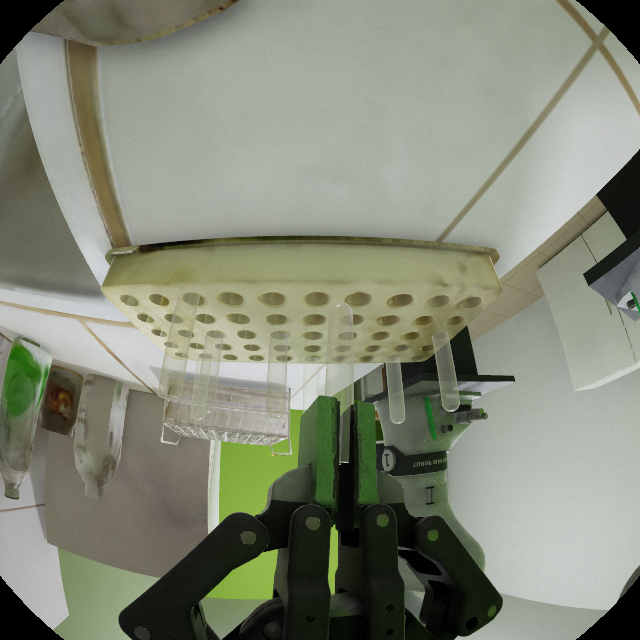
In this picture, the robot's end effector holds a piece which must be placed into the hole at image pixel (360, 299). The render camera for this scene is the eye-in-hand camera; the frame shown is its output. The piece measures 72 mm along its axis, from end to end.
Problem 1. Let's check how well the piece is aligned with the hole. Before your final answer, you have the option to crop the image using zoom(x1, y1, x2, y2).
zoom(270, 260, 410, 400)
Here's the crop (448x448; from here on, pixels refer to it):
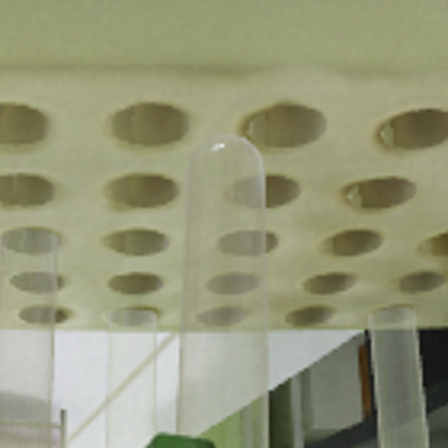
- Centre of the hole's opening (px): [288, 127]
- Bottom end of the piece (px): [226, 142]
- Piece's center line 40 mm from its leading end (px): [222, 396]
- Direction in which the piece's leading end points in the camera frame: [0.05, -0.82, 0.57]
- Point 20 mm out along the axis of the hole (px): [298, 248]
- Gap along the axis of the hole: 3 mm
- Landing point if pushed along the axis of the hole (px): [225, 123]
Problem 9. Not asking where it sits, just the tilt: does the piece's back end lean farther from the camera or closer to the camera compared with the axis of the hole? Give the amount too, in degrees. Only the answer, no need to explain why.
Closer, 7.6 degrees
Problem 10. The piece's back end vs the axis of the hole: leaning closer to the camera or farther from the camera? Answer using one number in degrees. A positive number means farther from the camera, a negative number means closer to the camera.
-7.6
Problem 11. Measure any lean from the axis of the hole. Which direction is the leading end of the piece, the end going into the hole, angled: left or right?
right
